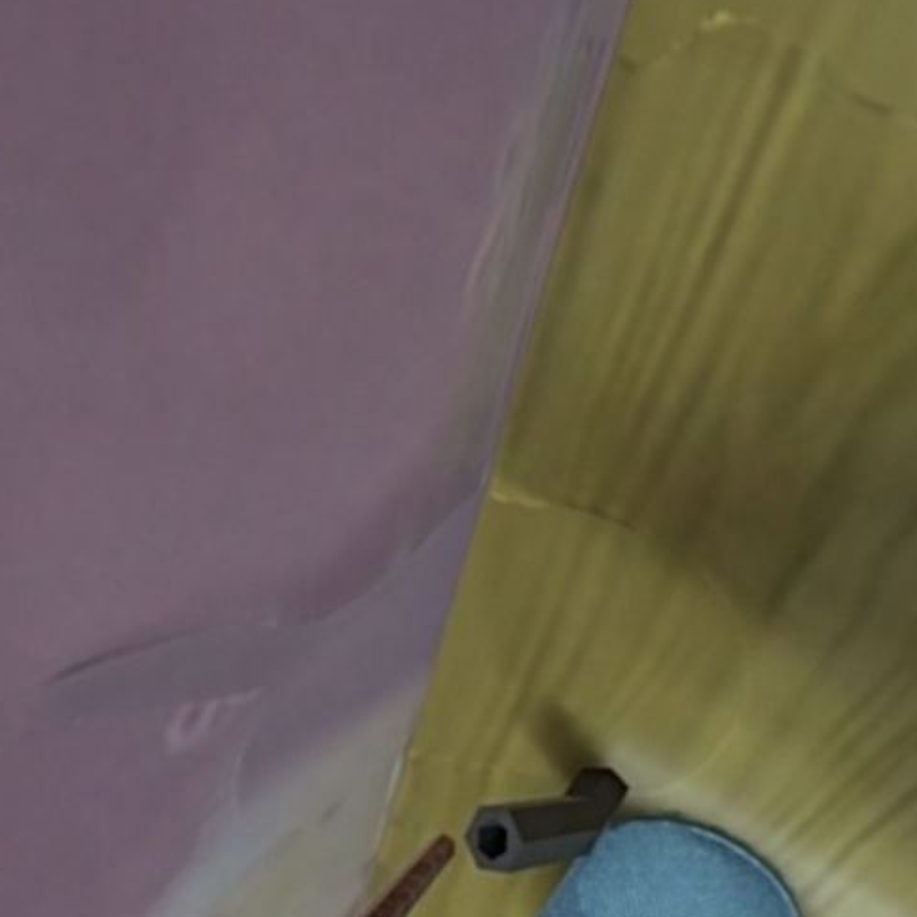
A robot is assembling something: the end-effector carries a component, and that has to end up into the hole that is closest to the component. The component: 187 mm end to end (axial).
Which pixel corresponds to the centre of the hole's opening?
[492, 839]
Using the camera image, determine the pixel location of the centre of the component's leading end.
[443, 846]
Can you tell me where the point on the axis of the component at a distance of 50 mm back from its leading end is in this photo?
[392, 906]
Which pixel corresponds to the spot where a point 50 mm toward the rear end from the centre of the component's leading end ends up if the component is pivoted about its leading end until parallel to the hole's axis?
[292, 872]
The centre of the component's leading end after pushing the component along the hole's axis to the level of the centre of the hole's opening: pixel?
[498, 837]
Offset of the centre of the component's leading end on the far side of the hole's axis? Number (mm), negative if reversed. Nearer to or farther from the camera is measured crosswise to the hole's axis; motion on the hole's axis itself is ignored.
-2.3
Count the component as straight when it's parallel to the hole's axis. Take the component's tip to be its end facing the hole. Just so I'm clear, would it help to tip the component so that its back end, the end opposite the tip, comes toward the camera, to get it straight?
No
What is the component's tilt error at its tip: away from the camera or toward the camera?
The tip is off by 26.0° away from the camera.
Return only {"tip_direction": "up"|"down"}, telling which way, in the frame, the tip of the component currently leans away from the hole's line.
{"tip_direction": "up"}
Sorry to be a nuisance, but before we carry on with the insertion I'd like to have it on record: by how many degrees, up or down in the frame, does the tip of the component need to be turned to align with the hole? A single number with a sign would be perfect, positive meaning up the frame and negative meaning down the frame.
-12.0°
